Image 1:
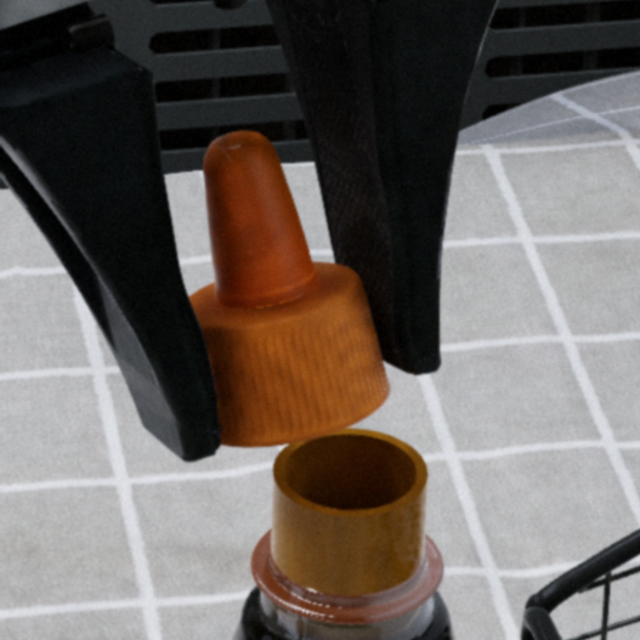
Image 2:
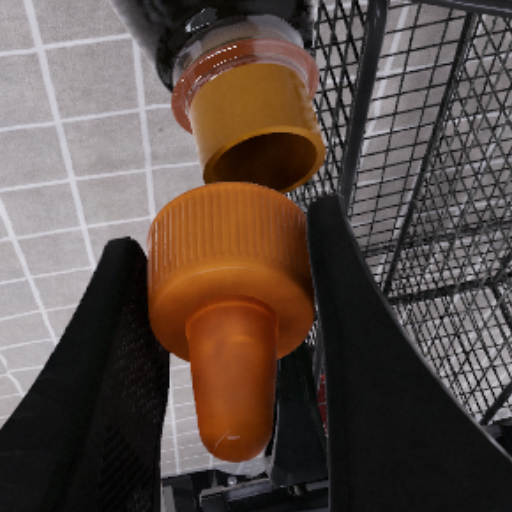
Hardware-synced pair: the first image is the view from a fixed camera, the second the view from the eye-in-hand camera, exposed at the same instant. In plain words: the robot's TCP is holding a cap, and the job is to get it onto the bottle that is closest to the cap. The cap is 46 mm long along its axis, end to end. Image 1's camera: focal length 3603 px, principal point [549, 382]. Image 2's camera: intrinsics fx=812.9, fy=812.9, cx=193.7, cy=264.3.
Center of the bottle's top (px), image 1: [350, 471]
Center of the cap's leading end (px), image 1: [293, 409]
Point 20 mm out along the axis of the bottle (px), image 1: [354, 367]
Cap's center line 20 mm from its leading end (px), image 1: [268, 291]
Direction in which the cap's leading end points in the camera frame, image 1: [0.17, 0.92, 0.34]
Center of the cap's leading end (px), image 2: [229, 242]
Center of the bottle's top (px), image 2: [264, 166]
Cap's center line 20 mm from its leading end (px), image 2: [232, 323]
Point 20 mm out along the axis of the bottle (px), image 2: [288, 252]
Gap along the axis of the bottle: 14.6 mm
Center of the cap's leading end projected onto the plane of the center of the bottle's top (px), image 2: [214, 180]
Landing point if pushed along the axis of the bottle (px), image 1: [291, 484]
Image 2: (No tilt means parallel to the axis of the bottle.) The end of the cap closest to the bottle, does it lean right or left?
It leans right.
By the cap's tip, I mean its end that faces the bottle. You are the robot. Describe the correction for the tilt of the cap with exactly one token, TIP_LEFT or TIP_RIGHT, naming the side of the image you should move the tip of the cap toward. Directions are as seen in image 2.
TIP_LEFT
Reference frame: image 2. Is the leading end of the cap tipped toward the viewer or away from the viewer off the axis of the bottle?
Away
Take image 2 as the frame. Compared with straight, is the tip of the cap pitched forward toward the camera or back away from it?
The tip is pitched back away from the camera.
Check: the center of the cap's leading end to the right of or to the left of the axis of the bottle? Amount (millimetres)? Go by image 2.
10.4 mm left
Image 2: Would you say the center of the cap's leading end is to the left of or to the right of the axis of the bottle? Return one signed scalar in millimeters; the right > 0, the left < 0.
-10.4
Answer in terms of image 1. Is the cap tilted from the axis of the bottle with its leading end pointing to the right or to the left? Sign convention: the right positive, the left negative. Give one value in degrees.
12.4
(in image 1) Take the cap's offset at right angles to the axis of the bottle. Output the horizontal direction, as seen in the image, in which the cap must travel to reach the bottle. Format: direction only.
right
